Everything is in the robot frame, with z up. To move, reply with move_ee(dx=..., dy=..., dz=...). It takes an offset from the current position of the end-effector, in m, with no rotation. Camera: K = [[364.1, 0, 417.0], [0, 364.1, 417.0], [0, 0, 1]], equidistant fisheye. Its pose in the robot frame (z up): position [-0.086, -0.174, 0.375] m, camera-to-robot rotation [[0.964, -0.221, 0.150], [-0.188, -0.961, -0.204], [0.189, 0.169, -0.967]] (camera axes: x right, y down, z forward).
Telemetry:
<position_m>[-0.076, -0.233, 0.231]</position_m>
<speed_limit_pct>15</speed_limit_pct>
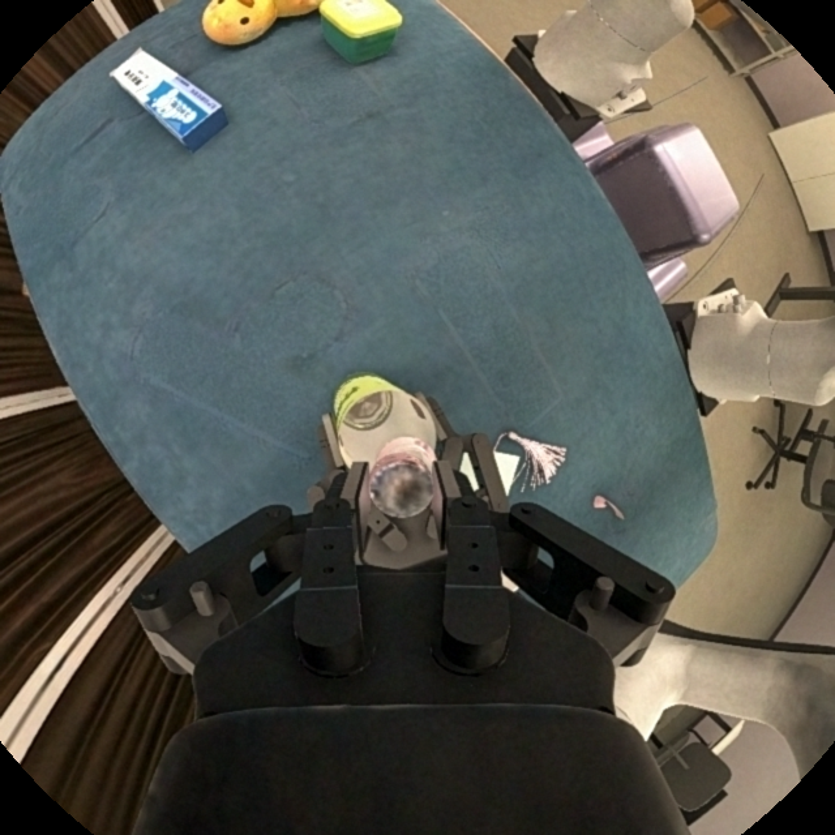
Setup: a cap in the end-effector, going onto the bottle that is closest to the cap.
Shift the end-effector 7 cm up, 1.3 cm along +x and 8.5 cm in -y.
move_ee(dx=0.013, dy=-0.085, dz=0.070)
